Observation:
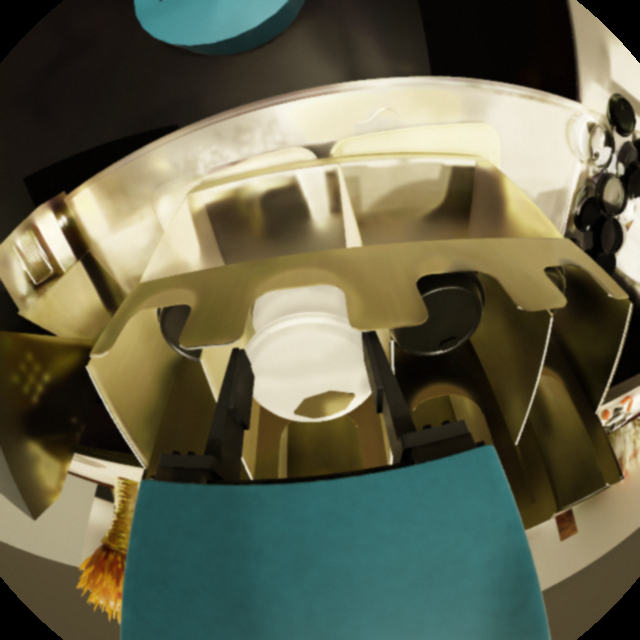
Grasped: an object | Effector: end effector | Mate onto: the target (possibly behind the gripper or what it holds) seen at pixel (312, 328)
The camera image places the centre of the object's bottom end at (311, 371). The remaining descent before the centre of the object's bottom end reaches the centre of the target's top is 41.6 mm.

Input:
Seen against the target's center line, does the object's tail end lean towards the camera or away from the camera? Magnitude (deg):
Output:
11° towards
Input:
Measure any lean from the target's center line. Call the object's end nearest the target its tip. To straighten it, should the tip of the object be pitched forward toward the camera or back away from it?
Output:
The tip should be pitched forward toward the camera.
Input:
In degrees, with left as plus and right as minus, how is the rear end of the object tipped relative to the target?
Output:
-2°
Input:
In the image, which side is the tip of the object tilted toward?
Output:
Left
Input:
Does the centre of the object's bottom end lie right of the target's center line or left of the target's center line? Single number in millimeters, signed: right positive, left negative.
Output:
-0.3
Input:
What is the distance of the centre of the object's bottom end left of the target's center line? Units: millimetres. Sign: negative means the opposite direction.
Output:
+0.3
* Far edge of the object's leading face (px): (311, 415)
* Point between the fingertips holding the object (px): (305, 353)
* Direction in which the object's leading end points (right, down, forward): [-0.05, -0.52, 0.85]
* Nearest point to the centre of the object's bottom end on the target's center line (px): (311, 372)
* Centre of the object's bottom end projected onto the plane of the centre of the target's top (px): (311, 328)
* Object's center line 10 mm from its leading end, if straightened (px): (311, 384)
